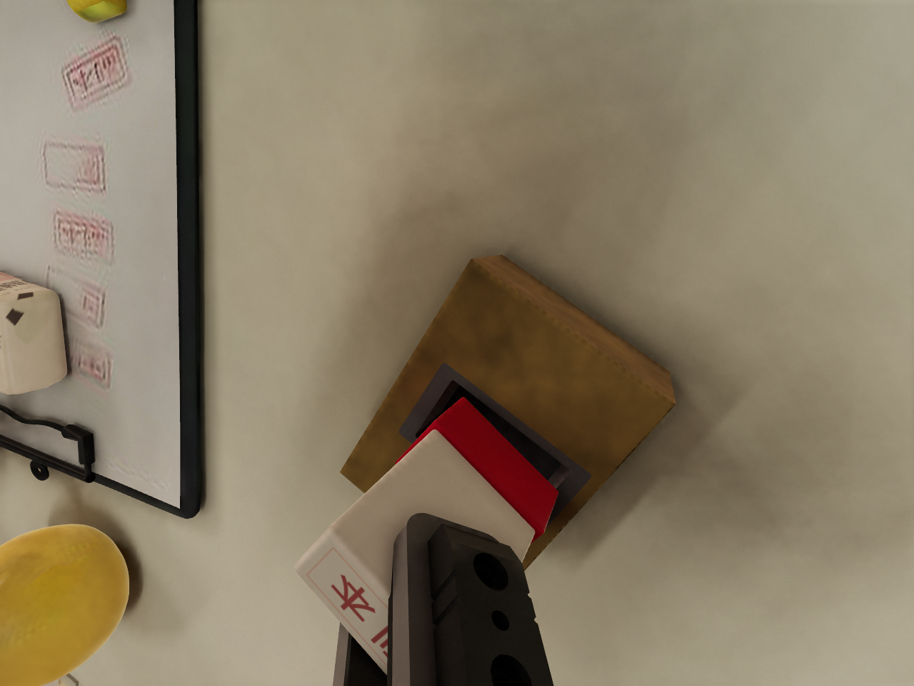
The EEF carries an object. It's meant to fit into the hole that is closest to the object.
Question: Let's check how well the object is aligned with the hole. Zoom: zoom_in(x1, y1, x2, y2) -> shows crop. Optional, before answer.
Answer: zoom_in(300, 316, 670, 686)
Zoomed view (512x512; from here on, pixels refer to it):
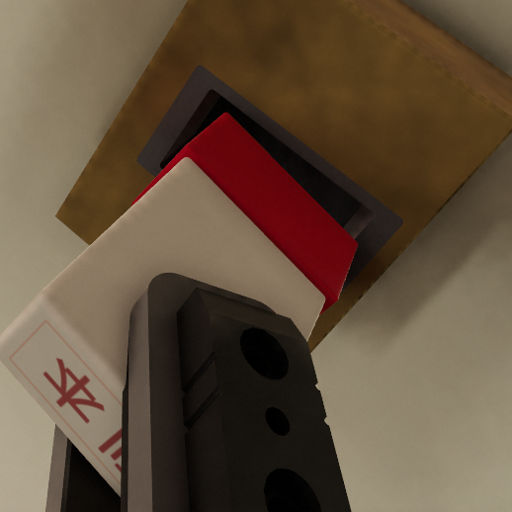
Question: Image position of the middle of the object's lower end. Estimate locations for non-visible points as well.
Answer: (263, 202)
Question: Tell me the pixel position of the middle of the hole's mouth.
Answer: (261, 189)
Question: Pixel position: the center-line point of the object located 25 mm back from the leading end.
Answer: (219, 263)
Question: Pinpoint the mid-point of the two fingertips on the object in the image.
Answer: (173, 398)
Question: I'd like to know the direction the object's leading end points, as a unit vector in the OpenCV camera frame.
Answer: [0.36, -0.20, 0.91]
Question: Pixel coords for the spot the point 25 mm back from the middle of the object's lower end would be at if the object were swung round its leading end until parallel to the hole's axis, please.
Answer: (222, 263)
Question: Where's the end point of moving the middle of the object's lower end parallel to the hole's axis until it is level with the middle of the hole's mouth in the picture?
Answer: (270, 192)
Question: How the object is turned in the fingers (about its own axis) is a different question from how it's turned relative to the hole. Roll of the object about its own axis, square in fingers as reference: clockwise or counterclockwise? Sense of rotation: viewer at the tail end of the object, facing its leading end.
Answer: Clockwise
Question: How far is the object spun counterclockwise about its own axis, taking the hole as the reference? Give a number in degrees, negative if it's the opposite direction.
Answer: -8
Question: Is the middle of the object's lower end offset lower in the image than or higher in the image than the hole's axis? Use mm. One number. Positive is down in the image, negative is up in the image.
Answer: 1
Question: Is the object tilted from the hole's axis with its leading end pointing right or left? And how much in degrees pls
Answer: 1° right
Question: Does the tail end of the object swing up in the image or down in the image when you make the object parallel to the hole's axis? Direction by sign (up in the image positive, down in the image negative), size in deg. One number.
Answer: 0
